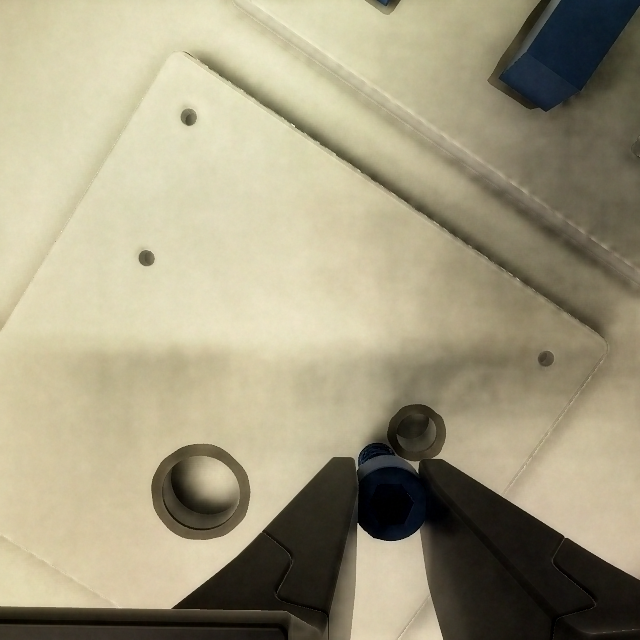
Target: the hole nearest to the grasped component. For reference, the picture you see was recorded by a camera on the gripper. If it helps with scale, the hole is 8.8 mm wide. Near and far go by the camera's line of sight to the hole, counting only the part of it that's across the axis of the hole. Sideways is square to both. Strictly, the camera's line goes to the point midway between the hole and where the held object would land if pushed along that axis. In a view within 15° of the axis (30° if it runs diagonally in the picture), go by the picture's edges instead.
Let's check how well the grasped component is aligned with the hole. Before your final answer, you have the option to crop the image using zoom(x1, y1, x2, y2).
zoom(240, 340, 470, 570)
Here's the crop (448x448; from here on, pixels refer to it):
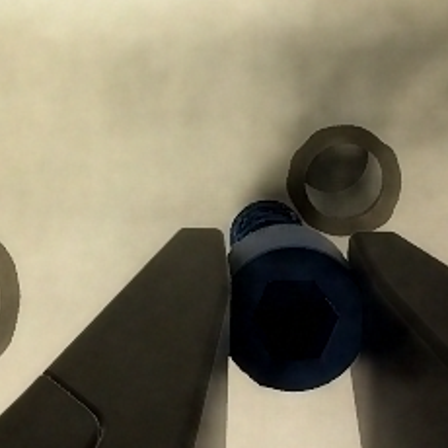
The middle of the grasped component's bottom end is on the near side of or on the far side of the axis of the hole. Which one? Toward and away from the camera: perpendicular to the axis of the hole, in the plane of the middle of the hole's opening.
Far side
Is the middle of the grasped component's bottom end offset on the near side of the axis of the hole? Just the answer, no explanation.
No
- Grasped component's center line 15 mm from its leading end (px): (279, 275)
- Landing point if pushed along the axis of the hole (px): (264, 228)
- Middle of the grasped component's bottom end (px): (266, 235)
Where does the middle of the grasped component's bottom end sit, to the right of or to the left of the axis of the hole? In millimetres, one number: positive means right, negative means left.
-10
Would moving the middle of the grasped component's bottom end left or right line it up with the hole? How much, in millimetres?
10 mm right
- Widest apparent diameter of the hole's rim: 79 px
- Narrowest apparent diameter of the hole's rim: 76 px
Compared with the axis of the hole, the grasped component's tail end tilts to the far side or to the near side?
Near side
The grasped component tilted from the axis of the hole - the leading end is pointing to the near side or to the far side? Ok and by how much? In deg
5° to the far side
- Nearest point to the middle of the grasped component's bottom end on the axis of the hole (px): (347, 188)
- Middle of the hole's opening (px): (344, 181)
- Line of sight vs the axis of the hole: 20°
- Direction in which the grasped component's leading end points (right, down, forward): [0.01, -0.02, 1.00]
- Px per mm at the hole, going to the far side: 8.7
